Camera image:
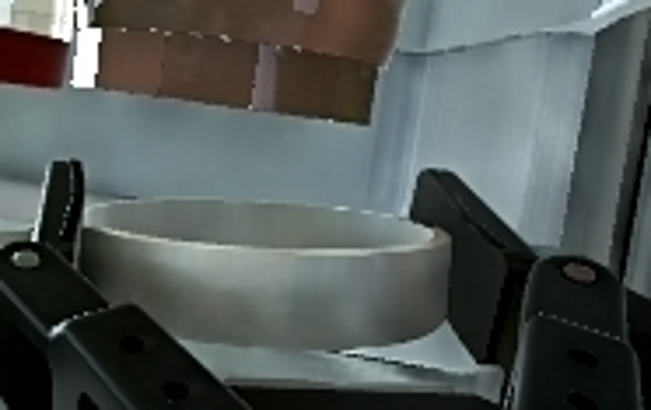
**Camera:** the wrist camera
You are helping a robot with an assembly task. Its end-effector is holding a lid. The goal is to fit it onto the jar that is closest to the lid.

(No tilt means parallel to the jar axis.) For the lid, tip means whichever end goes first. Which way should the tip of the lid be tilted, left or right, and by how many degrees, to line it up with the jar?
Right, 7 degrees

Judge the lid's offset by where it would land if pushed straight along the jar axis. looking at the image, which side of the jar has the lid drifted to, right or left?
right

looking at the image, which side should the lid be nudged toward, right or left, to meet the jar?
left
